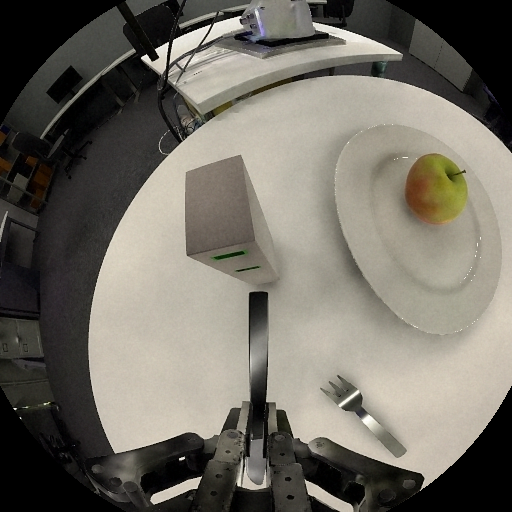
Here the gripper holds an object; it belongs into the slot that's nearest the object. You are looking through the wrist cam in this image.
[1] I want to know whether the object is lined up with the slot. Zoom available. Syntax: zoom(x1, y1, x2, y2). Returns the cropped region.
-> zoom(190, 250, 320, 380)
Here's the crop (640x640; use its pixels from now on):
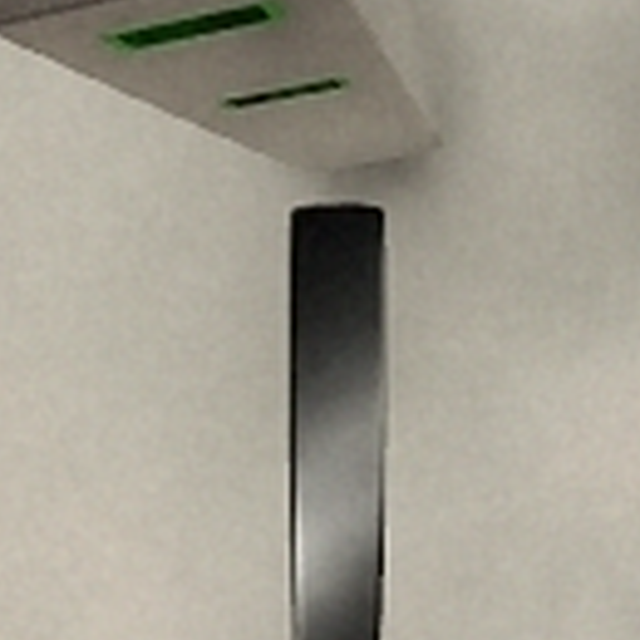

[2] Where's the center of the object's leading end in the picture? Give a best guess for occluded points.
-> [337, 205]

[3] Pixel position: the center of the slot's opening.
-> [284, 94]

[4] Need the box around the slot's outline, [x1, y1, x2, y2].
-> [226, 79, 341, 107]

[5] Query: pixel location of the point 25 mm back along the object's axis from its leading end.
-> [335, 409]

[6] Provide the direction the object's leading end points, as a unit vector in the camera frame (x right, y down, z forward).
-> [0.01, -1.00, 0.06]

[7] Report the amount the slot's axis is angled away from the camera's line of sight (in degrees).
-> 78

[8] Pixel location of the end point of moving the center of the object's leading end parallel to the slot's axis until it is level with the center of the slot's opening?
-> [319, 92]

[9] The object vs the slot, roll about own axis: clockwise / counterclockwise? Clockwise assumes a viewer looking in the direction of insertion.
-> Clockwise

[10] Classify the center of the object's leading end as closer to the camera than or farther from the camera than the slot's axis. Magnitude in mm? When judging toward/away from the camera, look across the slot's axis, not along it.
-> Unclear from this view: probably between 3 mm closer and 9 mm farther. I'd look again from closer, or from another side.

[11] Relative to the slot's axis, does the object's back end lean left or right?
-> Left

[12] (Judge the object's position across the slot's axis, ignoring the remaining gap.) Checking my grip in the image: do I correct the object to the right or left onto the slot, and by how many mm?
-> Left, 4 mm

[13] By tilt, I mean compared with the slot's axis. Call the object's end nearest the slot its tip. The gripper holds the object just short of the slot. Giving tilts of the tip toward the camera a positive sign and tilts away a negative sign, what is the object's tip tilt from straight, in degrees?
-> +12°

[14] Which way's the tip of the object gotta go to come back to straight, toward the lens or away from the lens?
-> Away
